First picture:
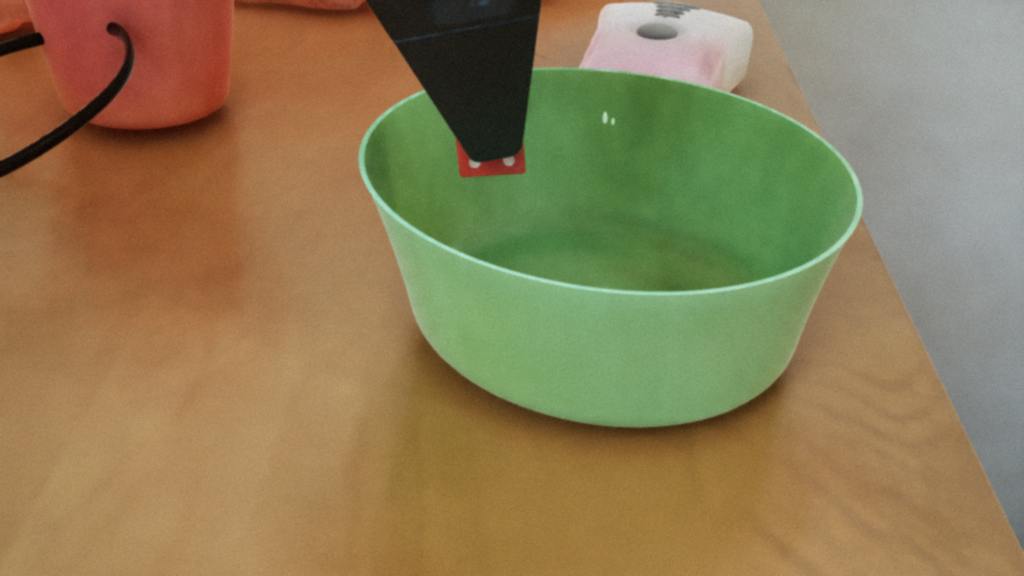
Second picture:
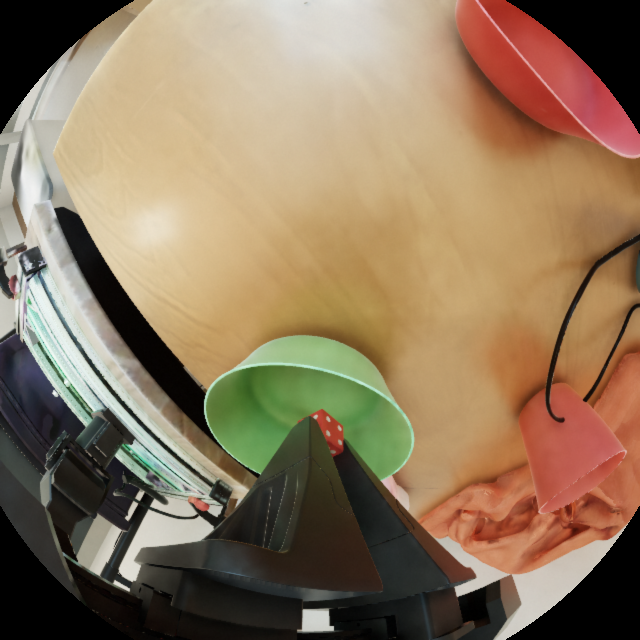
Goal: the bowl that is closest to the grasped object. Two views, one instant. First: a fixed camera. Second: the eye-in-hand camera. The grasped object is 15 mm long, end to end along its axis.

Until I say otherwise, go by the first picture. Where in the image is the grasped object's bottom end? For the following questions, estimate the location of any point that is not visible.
(491, 162)

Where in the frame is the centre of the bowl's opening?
(608, 161)

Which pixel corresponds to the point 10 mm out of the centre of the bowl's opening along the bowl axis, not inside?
(613, 122)

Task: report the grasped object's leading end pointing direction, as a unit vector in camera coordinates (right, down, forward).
[0.04, 0.86, 0.51]

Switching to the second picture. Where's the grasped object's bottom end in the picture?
(320, 423)

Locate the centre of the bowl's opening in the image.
(303, 446)

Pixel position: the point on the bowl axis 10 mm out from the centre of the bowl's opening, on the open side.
(299, 461)

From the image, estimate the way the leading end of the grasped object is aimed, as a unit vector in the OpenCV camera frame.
[0.06, -0.44, 0.90]

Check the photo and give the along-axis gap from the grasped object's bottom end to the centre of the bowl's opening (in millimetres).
7.7 mm

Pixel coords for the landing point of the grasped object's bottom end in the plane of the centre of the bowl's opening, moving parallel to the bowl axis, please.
(323, 410)

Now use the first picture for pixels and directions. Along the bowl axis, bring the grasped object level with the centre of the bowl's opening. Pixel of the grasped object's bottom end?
(489, 193)

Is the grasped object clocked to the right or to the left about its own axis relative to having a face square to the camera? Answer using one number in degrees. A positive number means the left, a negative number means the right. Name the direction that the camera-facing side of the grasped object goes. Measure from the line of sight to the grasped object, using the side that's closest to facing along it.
-1.8

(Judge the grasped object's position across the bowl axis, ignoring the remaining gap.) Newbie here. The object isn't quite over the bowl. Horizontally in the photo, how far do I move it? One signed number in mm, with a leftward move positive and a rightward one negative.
-27.0 mm

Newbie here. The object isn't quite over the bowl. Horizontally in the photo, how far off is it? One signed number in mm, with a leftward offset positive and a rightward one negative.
+27.0 mm

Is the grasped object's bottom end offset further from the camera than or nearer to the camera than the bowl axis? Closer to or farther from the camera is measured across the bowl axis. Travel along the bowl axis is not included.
nearer

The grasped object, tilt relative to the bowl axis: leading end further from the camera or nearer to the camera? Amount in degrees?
nearer, 0.7 deg
